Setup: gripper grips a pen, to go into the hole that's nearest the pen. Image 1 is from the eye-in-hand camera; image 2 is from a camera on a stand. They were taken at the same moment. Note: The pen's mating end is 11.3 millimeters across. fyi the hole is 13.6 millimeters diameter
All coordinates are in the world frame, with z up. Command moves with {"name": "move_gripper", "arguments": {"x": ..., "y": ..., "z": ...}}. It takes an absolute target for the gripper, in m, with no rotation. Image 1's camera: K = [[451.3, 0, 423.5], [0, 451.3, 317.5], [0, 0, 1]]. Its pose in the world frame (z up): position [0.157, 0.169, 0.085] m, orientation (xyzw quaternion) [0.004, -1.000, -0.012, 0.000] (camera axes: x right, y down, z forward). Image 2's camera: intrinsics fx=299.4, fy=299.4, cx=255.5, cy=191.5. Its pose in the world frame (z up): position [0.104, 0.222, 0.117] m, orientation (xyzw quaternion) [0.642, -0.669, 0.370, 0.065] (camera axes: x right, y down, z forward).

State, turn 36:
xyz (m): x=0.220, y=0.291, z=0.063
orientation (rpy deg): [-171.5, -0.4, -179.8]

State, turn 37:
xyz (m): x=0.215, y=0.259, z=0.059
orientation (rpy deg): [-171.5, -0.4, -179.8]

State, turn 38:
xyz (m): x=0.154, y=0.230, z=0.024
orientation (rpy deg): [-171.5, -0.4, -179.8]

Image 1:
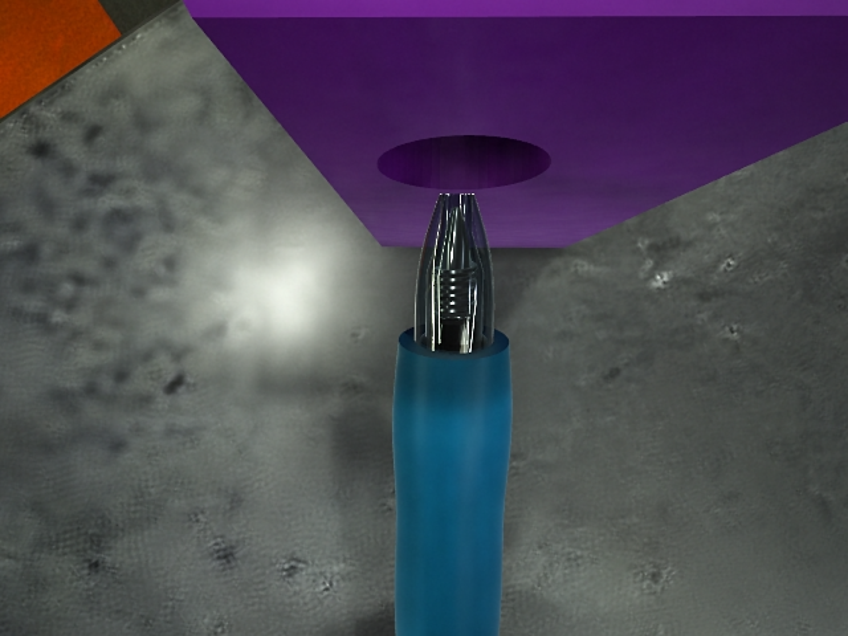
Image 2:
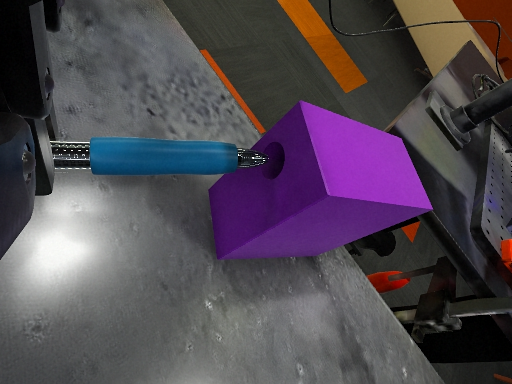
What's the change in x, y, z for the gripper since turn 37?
x=-0.061, y=-0.029, z=-0.035
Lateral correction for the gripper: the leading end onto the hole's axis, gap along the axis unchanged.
{"name": "move_gripper", "arguments": {"x": 0.154, "y": 0.230, "z": 0.024}}
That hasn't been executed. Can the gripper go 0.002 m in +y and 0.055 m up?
{"name": "move_gripper", "arguments": {"x": 0.154, "y": 0.232, "z": 0.079}}
